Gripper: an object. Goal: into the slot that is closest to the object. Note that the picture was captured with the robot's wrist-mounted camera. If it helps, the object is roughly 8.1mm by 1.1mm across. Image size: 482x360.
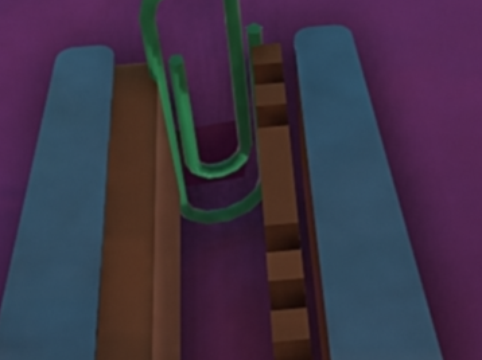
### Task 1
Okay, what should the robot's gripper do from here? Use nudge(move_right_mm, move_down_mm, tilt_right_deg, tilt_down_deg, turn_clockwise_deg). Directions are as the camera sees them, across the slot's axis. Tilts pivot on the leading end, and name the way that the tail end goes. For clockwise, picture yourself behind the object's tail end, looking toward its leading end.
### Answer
nudge(-4.8, -6.1, -9, 13, 15)

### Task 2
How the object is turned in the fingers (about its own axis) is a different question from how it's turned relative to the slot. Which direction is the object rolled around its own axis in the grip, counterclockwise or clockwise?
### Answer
counterclockwise

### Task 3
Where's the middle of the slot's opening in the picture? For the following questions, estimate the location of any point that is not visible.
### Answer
[178, 158]

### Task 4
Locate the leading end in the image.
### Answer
[227, 218]

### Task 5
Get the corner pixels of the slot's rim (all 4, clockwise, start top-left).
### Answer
[109, 142], [246, 118], [251, 175], [110, 199]

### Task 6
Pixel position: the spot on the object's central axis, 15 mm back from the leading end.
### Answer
[212, 105]

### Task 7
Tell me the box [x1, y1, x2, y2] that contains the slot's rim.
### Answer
[109, 118, 251, 199]

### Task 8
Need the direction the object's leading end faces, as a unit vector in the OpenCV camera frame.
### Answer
[0.03, 0.66, 0.75]

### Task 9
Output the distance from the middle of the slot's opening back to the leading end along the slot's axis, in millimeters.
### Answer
1.1

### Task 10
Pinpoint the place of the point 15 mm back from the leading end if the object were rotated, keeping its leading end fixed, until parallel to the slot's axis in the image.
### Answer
[175, 148]
